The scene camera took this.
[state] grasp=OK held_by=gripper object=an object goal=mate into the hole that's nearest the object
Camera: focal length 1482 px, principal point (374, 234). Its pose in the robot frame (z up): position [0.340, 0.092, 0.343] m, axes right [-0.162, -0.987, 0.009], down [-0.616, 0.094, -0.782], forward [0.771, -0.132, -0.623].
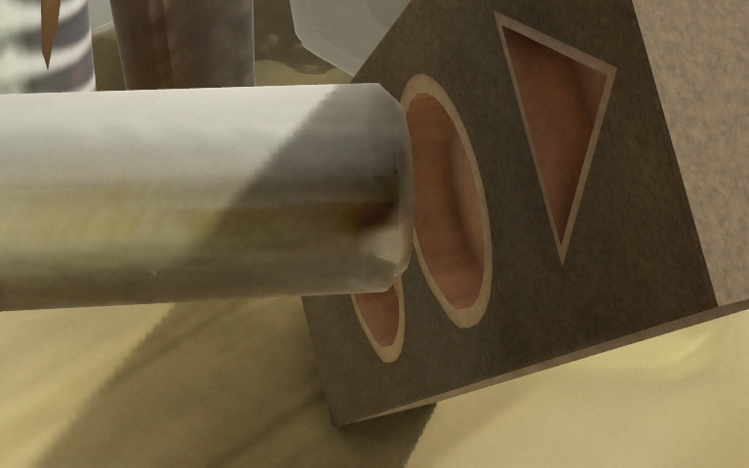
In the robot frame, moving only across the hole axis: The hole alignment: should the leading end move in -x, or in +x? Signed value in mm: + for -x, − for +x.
0
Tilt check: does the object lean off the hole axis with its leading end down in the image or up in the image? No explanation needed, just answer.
Down
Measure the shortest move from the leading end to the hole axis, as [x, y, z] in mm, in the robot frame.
[0.4, 0.1, -7.0]
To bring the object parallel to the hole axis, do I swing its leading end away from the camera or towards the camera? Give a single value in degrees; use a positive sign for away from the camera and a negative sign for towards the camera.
7
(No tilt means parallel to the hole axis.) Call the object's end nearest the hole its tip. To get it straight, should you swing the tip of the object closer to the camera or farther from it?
farther
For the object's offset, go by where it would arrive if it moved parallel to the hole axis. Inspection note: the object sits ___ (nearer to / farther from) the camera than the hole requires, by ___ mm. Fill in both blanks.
Nearer to, 5 mm
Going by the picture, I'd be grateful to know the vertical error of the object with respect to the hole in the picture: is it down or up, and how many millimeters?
Up, 5 mm
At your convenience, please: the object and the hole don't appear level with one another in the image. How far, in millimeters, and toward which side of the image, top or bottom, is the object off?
Toward the top, 5 mm
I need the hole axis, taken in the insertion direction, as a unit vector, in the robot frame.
[0.18, -0.98, 0.00]
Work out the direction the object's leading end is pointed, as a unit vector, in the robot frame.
[-0.02, -1.00, -0.05]
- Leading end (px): (399, 186)
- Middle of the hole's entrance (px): (441, 202)
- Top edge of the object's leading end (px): (395, 94)
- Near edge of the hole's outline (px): (478, 196)
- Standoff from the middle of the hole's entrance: 10 mm
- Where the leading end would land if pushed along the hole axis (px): (443, 177)
